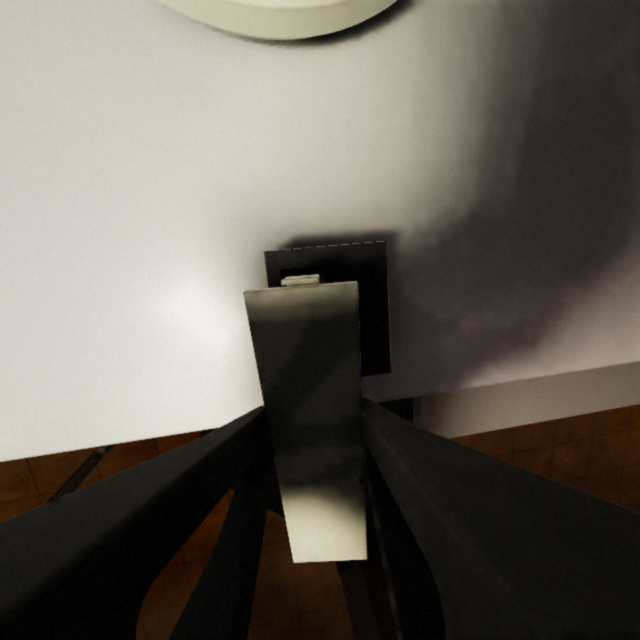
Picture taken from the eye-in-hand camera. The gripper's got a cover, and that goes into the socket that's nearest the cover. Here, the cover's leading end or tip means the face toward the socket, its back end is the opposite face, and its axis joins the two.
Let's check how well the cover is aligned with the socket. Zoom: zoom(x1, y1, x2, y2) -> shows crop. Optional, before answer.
zoom(260, 250, 360, 350)
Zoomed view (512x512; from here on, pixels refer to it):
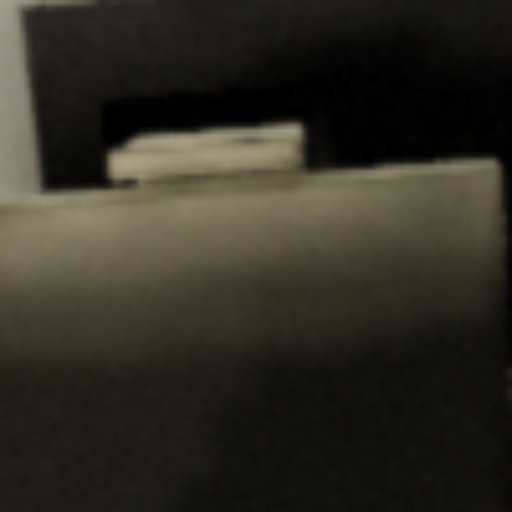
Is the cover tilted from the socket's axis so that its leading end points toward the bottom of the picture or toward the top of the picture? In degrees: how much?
10° up
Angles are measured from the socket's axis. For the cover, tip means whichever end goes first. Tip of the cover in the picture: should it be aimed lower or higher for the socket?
lower
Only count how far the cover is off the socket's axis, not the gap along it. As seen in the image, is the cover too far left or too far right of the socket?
Too far left
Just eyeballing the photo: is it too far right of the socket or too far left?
It's too far left.
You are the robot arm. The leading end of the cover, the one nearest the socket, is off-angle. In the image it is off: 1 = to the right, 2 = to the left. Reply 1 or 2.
1
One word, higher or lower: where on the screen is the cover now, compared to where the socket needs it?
higher
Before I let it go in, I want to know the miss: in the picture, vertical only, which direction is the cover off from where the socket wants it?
Up
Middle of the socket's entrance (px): [221, 167]
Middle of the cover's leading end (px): [222, 155]
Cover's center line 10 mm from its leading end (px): [211, 203]
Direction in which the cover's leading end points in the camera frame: [0.00, -0.37, 0.93]
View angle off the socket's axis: 7°
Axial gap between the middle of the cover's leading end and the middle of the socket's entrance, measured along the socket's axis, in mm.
Unclear from nearly end-on: about 5 to 16 mm. A look from the side would help.
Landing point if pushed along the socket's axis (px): [202, 141]
